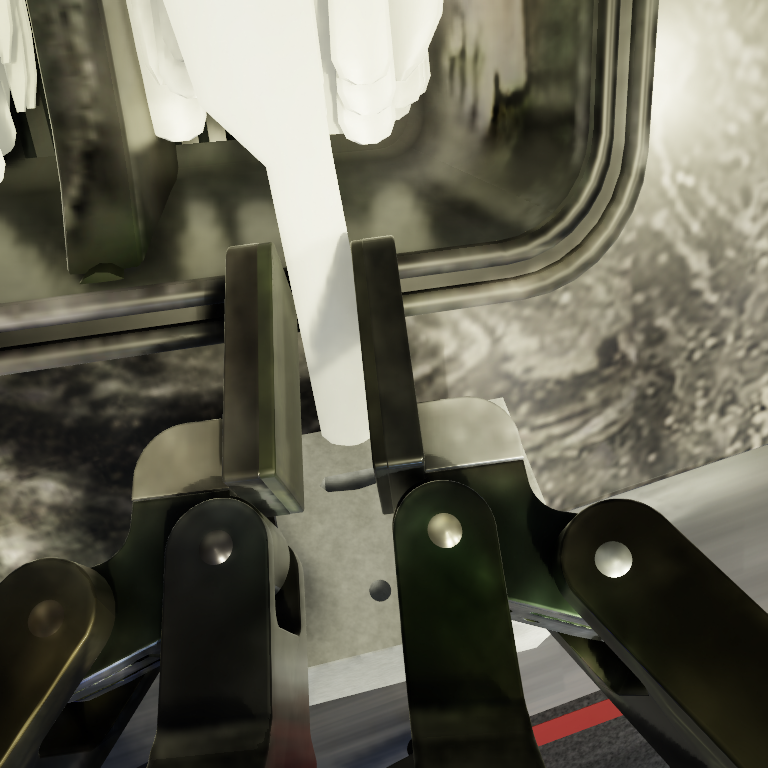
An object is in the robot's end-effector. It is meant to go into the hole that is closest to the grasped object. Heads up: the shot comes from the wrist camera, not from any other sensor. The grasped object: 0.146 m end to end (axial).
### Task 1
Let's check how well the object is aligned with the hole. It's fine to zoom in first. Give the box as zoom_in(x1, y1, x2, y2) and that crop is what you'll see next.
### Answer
zoom_in(250, 250, 510, 510)
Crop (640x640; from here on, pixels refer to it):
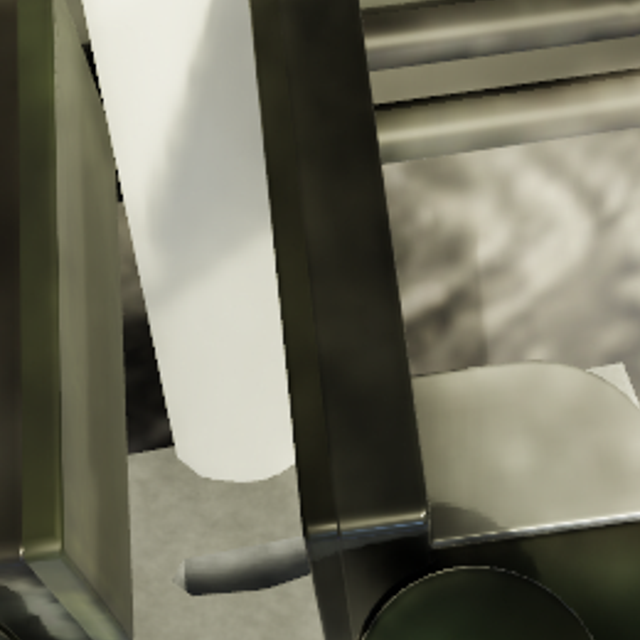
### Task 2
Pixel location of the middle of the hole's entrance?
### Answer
[255, 567]
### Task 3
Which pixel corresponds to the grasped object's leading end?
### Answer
[262, 472]
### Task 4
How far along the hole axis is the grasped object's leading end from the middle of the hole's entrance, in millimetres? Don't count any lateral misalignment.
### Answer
19 mm
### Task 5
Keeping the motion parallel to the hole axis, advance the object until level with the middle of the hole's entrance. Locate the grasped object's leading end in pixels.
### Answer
[259, 567]
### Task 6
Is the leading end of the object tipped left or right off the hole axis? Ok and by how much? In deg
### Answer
9 deg right
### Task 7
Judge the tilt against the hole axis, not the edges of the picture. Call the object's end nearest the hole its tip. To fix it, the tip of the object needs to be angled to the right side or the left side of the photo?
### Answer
It needs to be angled to the left side.
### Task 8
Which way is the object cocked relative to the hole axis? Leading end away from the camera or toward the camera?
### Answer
toward
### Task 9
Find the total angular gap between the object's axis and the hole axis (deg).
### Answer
10
